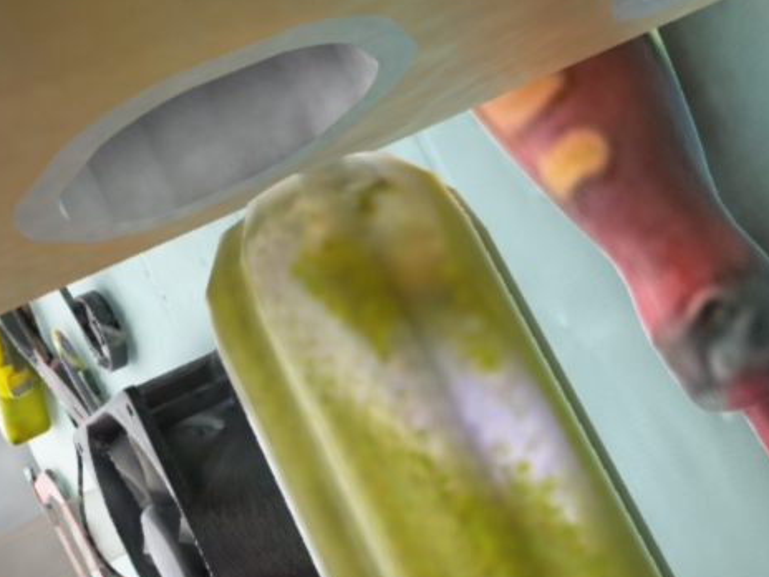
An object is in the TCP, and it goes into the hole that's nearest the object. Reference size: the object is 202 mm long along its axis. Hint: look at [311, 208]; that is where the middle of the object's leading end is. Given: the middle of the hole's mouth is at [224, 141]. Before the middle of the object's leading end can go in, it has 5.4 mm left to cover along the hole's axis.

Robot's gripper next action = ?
Tilt the object's rear end 9 degrees away from the camera, pivoting on its leading end. Move the object 3.0 mm left and 4.2 mm toward the camera. Then slide it straight in.
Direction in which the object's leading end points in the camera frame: [-0.45, -0.87, 0.23]
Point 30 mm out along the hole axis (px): [445, 573]
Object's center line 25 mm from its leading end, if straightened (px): [485, 546]
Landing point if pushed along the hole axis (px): [274, 137]
